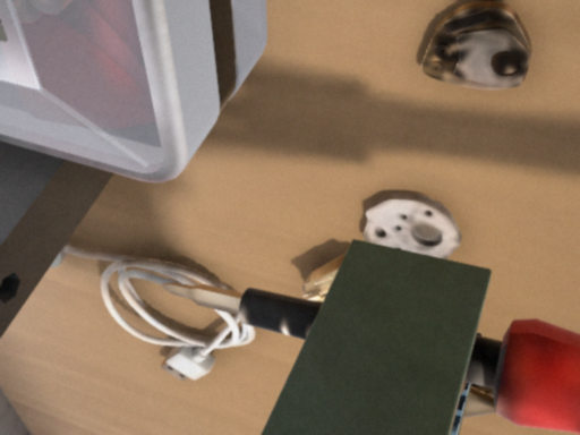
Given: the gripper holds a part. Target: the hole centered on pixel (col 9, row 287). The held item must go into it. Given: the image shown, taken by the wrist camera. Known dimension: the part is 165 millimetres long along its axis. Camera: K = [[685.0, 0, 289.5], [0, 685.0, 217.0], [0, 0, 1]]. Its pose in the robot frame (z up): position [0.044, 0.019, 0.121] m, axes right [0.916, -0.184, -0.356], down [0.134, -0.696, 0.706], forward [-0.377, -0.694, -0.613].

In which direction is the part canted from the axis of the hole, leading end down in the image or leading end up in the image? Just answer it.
Down

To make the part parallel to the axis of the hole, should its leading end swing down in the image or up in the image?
Up

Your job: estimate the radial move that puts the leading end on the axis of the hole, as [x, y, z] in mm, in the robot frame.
[-0.7, -4.7, 8.1]

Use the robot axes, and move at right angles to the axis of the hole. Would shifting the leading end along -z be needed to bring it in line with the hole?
No

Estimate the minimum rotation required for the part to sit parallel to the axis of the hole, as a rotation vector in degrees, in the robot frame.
[0, 0, -6]

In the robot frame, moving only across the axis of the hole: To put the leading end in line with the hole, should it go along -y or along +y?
-y

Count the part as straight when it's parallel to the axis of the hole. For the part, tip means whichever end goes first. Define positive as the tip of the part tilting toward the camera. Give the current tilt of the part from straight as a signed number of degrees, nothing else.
-5

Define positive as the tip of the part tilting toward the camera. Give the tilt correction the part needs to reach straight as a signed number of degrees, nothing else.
5

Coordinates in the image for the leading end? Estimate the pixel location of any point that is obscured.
(163, 285)

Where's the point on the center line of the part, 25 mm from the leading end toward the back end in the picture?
(278, 312)

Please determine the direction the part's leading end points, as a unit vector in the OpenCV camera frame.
[-0.92, -0.17, 0.36]

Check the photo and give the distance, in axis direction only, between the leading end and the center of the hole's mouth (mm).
33.6

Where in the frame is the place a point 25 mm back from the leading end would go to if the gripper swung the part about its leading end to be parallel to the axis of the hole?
(280, 319)

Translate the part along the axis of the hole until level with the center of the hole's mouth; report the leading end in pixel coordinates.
(24, 245)

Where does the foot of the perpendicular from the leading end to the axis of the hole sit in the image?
(148, 331)
